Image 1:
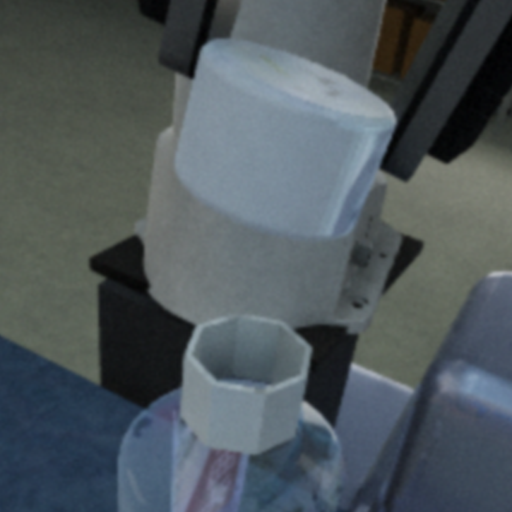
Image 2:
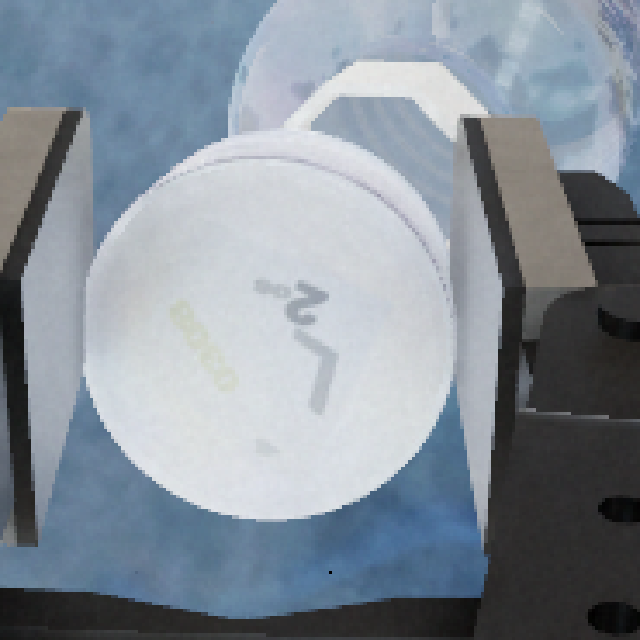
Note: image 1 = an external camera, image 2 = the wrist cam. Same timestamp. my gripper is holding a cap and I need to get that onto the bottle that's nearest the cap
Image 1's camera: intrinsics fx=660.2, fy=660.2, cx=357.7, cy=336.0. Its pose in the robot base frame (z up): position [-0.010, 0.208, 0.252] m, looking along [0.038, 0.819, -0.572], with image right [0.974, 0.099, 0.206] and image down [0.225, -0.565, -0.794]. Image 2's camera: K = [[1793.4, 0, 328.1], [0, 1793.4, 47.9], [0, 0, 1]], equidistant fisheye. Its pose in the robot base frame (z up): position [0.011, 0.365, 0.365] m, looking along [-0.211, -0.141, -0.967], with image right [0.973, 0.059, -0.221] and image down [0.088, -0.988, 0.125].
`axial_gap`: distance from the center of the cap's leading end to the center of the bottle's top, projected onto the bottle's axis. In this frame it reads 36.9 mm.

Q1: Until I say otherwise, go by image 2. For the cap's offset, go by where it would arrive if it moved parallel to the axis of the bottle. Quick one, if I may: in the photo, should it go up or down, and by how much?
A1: Up, 2.7 mm
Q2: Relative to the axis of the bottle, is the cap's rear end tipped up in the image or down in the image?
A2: Up
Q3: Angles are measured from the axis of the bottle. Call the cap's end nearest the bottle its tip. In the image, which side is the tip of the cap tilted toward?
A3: Left
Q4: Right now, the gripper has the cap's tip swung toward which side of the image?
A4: Left
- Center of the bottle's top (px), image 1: (249, 350)
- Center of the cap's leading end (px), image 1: (266, 196)
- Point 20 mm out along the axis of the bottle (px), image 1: (261, 270)
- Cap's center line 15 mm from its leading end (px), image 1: (292, 115)
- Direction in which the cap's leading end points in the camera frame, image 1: [-0.36, 0.79, 0.50]
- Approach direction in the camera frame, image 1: [-0.21, 0.79, 0.57]
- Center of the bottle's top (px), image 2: (368, 192)
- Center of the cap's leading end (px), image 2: (286, 295)
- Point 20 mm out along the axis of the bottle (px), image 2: (331, 230)
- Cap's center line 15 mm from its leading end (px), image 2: (271, 327)
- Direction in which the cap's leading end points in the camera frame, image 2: [0.07, -0.06, 1.00]
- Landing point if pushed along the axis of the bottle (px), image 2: (362, 214)
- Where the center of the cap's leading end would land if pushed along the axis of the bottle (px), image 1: (244, 357)
